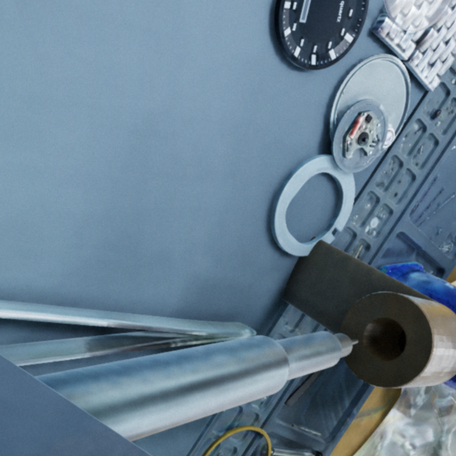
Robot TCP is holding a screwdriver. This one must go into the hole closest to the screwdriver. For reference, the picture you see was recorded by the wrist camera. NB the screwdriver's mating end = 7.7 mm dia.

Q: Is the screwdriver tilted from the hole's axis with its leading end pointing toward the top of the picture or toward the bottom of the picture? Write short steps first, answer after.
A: Leading end at (356, 341)
50 mm back along its center line: (253, 367)
If it were straight, that would be at (247, 333)
The difference has a component of 33.9 px toward the bottom of the picture
At about 5.66 px/mm, that's 33.9 / 5.66 = 6.0 mm
Its back end leans asin(6.0 / 50) = 7° that way, so its leading end points toward the top of the picture
Answer: up
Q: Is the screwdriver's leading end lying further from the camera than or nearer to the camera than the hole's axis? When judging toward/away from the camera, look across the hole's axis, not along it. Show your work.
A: Leading end at (356, 341), hole at (384, 339)
Gap along the axis ≈ 7.2 mm
Pushed straight in, it lands at (368, 342)
Its miss has a component of 15.8 px further from the camera
Scale that way ≈ 4.1 px/mm
Offset = 15.8 / 4.1 = 3.9 mm
Answer: further
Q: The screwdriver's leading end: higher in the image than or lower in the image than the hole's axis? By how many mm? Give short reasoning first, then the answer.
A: Leading end at (356, 341), hole at (384, 339)
Gap along the axis ≈ 7.2 mm
Pushed straight in, it lands at (368, 342)
Its miss has a component of 3.8 px toward the bottom of the picture
Scale that way ≈ 4.22 px/mm
Offset = 3.8 / 4.22 = 0.9 mm
Answer: lower, 0.9 mm
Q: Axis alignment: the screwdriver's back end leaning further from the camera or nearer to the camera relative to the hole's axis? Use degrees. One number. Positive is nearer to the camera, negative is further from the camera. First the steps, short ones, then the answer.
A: Leading end at (356, 341)
50 mm back along its center line: (253, 367)
If it were straight, that would be at (247, 333)
The difference has a component of 7.2 px nearer to the camera
At about 4.91 px/mm, that's 7.2 / 4.91 = 1.5 mm
Its back end leans asin(1.5 / 50) = 2° that way, so its leading end points further from the camera
Answer: 2
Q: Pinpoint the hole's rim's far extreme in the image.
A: (363, 337)
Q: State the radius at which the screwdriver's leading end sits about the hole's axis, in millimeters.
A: 4.0 mm
